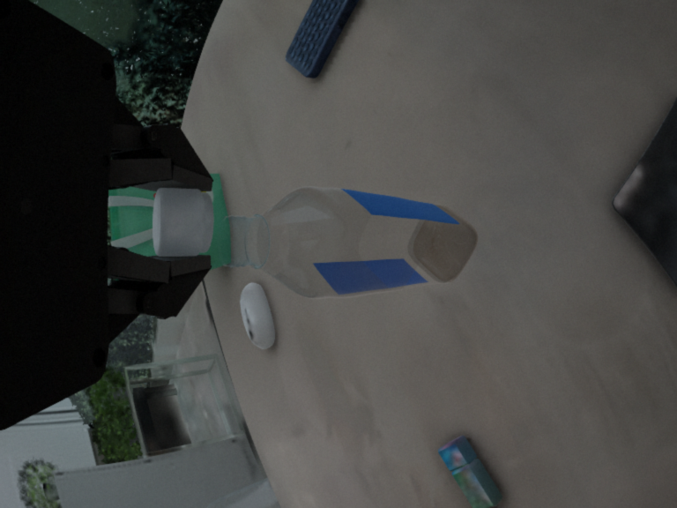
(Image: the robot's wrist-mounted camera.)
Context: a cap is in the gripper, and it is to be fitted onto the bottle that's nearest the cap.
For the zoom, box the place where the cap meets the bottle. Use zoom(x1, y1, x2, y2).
zoom(120, 180, 260, 320)
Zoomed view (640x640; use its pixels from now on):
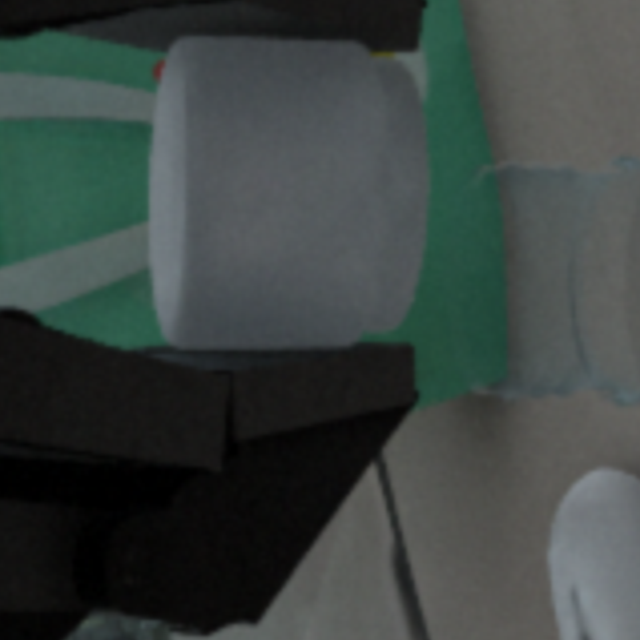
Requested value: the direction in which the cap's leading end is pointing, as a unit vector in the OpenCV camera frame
[0.78, -0.02, 0.63]
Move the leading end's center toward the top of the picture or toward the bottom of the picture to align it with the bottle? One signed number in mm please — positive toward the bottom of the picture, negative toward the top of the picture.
+9.2
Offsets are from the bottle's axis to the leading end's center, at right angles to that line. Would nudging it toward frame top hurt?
Yes
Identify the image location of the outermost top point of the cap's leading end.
(393, 58)
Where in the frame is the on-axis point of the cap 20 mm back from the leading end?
(207, 192)
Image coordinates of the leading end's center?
(389, 194)
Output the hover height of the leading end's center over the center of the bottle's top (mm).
13.3 mm
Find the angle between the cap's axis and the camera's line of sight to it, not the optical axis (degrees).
74 deg
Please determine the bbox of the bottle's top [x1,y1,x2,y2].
[455, 159, 541, 399]
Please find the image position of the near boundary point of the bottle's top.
(541, 284)
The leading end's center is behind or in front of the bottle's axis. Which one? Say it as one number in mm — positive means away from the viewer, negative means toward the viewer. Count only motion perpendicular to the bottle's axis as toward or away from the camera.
-1.9
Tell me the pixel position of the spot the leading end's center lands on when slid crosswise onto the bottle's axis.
(382, 280)
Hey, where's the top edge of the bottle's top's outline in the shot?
(498, 159)
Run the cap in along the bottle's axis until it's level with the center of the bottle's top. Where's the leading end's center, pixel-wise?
(503, 197)
